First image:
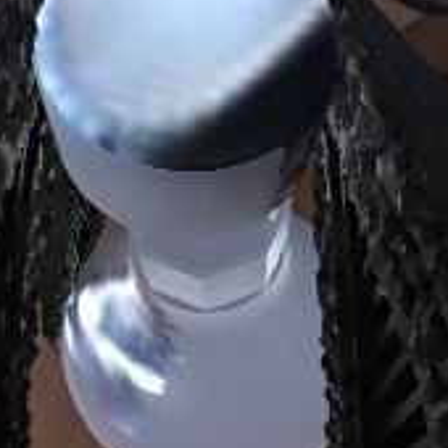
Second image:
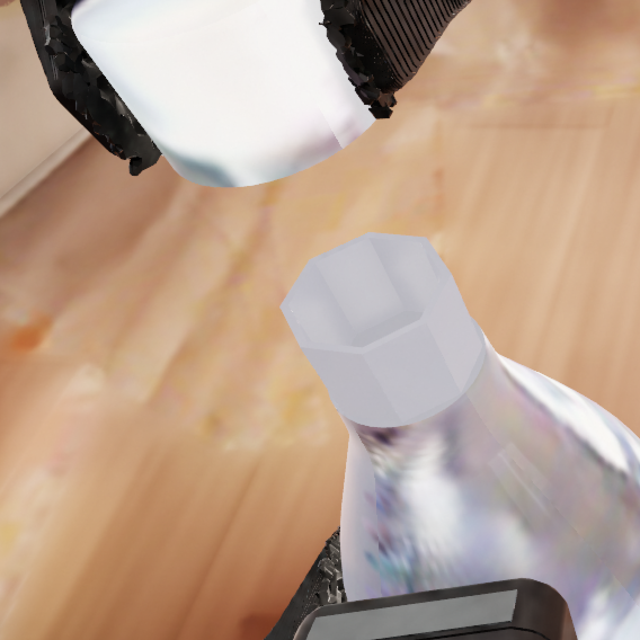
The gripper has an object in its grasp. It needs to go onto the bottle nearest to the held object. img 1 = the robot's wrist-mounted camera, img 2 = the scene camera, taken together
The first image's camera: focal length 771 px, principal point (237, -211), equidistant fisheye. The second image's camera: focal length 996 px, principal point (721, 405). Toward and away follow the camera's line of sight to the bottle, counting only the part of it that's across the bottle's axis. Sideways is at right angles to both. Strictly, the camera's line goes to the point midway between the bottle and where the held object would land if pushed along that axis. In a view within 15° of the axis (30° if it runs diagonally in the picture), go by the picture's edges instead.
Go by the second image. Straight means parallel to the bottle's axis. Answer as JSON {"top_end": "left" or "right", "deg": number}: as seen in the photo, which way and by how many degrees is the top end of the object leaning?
{"top_end": "left", "deg": 3}

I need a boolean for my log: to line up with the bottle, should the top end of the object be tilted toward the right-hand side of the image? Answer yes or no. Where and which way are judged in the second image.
yes

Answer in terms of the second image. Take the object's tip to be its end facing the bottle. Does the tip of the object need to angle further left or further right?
Further left

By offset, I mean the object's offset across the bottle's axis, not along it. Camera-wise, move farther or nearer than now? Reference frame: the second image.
Nearer

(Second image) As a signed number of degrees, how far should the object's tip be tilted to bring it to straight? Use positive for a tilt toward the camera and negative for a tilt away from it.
-3°

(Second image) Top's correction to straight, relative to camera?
3° toward the camera.

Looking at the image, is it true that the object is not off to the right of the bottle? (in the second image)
No
